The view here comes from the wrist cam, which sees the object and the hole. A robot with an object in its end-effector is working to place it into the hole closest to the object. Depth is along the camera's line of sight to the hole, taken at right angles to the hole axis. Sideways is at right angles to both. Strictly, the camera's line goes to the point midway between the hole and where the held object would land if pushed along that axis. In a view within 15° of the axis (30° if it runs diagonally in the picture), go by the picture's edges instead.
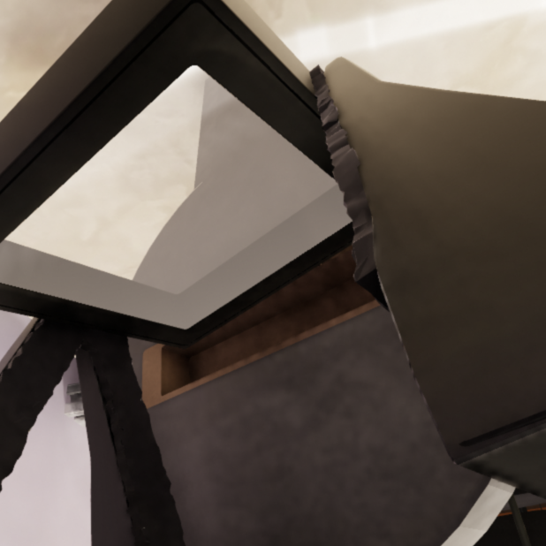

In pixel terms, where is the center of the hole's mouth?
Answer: (258, 324)

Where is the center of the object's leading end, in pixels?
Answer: (282, 266)

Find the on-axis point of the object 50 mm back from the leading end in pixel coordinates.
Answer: (121, 187)

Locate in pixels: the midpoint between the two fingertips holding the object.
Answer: (195, 212)

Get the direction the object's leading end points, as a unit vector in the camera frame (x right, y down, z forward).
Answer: [0.58, 0.25, 0.78]

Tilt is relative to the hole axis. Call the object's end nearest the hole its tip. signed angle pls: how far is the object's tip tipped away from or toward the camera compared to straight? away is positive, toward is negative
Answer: +8°

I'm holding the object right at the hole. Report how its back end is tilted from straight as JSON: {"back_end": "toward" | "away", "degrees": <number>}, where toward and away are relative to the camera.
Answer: {"back_end": "toward", "degrees": 8}

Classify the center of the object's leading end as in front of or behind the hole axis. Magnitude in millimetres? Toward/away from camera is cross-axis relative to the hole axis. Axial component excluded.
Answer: In front, 8 mm

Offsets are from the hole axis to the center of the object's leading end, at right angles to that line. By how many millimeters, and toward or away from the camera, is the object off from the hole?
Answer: 8 mm toward the camera.

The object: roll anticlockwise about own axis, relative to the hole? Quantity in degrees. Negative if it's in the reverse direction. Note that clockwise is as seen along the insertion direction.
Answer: 6

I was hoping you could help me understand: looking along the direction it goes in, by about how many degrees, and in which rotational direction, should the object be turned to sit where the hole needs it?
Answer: 6° clockwise

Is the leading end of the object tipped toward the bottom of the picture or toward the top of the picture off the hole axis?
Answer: Up

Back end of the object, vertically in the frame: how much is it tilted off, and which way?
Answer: 6°, down

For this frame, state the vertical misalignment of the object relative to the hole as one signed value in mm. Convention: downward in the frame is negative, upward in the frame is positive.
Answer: +16 mm

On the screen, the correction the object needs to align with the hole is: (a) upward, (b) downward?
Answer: (b) downward

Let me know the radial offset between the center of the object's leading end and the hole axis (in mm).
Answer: 18 mm

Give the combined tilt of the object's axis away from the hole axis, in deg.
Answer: 10 degrees
